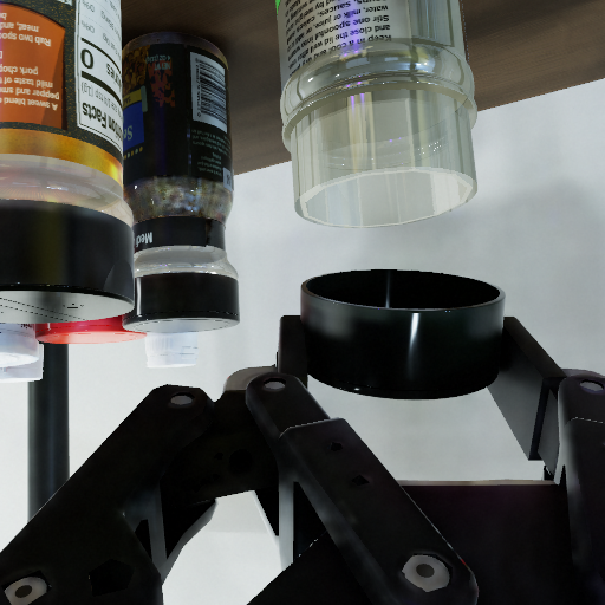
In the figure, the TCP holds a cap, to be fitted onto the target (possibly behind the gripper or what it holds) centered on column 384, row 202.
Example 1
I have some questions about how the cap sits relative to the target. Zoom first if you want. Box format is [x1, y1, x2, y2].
[230, 90, 580, 440]
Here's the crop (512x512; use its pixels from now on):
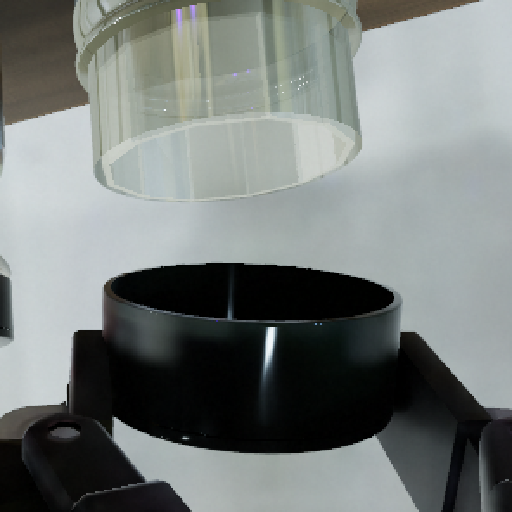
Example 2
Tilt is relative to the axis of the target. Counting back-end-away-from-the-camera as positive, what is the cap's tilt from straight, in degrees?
22 degrees
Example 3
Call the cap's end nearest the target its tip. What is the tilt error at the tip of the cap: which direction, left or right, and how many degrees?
Right, 8°
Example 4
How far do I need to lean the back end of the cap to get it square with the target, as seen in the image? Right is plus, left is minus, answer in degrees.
8°
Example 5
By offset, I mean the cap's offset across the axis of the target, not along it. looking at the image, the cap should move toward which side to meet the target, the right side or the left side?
the left side
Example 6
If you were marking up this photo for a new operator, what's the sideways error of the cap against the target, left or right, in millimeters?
Right, 2.3 mm
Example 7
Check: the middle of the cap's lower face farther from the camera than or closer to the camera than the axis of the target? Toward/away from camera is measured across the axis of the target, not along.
Closer
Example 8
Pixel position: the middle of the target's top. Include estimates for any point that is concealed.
[225, 164]
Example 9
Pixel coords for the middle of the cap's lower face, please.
[249, 287]
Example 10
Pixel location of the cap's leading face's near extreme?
[244, 322]
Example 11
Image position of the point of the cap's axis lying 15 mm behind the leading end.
[245, 365]
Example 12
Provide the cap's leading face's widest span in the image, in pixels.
301
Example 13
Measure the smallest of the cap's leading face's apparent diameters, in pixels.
60
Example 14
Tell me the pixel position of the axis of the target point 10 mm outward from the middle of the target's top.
[230, 215]
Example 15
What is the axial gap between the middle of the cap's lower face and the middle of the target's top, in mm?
24.7
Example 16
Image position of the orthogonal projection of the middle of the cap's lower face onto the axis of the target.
[236, 290]
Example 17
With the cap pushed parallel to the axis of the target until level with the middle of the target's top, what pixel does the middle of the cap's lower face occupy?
[237, 160]
